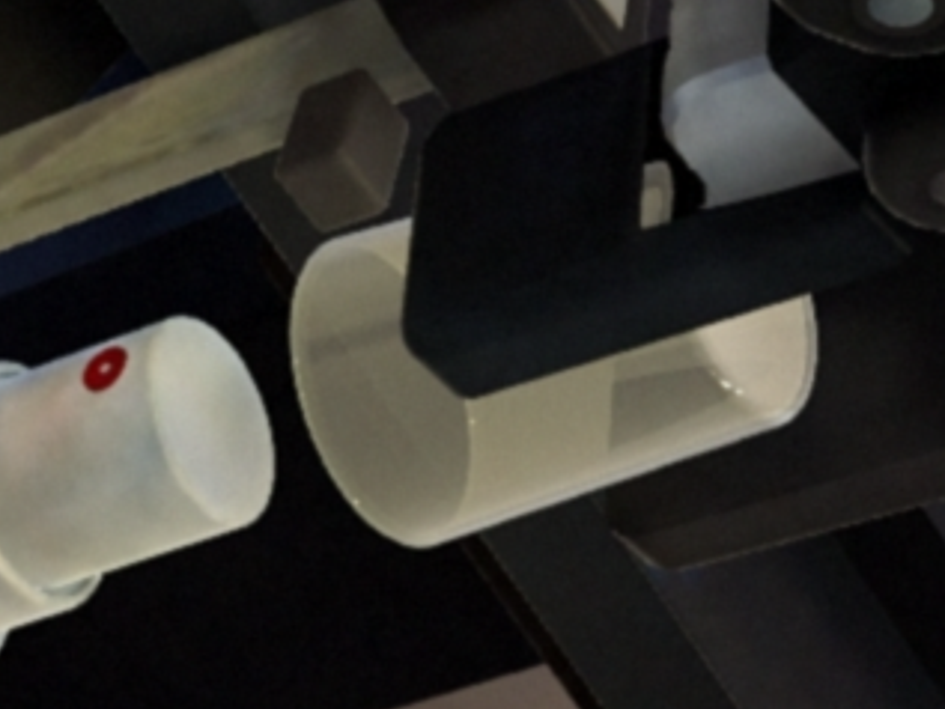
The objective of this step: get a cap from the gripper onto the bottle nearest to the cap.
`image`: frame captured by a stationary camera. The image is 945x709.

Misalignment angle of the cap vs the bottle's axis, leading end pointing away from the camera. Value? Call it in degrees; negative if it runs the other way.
3
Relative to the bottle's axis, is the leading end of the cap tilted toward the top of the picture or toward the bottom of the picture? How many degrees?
1 degree up
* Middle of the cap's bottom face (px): (384, 391)
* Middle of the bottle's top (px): (216, 418)
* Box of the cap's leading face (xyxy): [289, 238, 474, 546]
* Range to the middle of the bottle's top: 32.8 cm
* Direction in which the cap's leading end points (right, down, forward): [-0.75, 0.30, 0.59]
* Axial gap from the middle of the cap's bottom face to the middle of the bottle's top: 14.9 mm
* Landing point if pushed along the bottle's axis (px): (224, 446)
